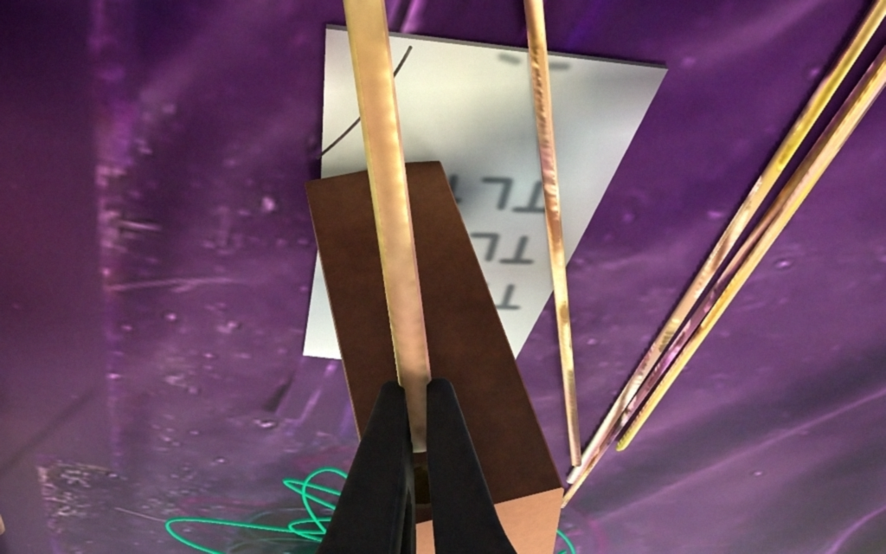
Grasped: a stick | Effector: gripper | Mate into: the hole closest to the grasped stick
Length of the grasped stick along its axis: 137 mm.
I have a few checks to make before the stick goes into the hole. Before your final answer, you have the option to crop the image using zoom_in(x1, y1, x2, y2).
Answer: zoom_in(340, 314, 580, 554)
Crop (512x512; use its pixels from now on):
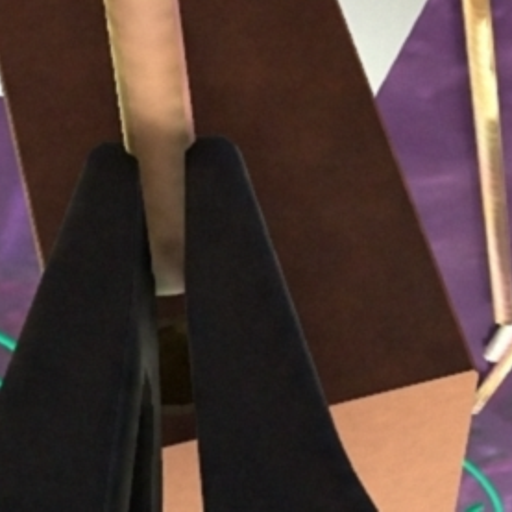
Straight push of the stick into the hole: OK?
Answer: Not yet. Tilt the stick's rear end 3° closer to the camera, pivoting on its leading end. Shift the stick 2.2 mm farther from the camera. Then push it straight in.
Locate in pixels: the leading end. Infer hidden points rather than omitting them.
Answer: x=178, y=278
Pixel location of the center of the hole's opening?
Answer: x=182, y=363
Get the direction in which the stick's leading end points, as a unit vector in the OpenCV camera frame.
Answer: [0.06, 0.68, 0.73]
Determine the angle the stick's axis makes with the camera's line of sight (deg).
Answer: 33°
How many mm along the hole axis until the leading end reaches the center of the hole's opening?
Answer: 17.9 mm
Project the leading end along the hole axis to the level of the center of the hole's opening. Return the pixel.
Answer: x=188, y=386
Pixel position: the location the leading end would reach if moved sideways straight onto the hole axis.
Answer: x=172, y=253
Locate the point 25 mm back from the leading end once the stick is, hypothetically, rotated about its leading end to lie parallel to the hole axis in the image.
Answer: x=161, y=85
